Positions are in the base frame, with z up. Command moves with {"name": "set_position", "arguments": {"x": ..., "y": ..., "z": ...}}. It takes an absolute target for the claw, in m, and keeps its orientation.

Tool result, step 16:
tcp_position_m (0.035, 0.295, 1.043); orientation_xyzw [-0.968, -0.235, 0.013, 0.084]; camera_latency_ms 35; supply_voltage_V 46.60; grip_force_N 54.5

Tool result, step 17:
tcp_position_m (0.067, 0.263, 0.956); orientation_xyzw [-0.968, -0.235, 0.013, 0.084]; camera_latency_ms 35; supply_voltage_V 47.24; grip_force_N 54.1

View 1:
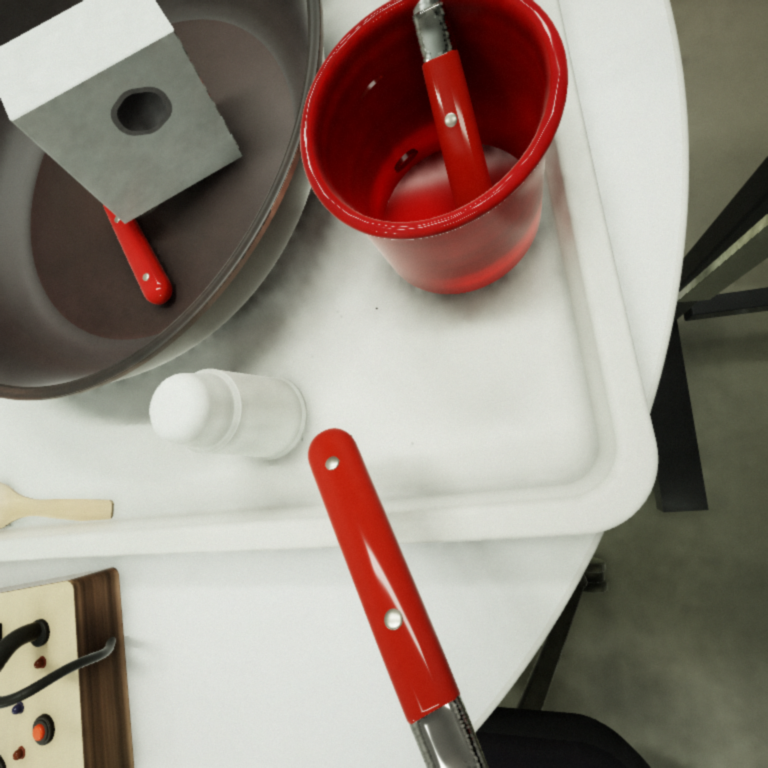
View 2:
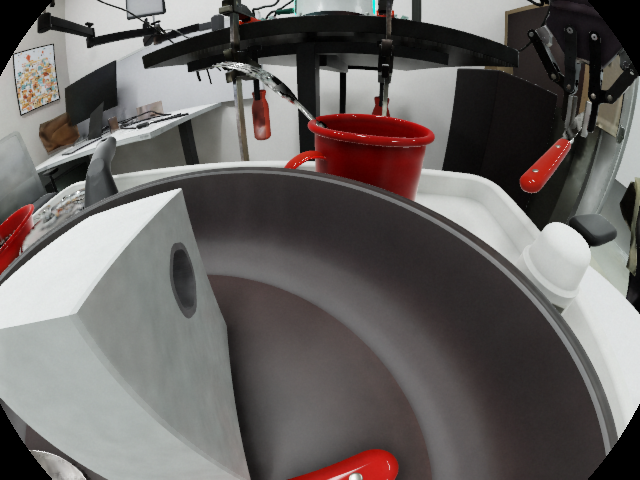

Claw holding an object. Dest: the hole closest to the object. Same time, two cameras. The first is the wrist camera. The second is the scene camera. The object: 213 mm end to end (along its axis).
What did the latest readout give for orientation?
[-0.968, -0.235, 0.013, 0.084]

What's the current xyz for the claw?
(0.067, 0.263, 0.956)

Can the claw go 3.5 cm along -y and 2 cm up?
{"name": "set_position", "arguments": {"x": 0.067, "y": 0.228, "z": 0.976}}

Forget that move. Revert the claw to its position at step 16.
{"name": "set_position", "arguments": {"x": 0.035, "y": 0.295, "z": 1.043}}
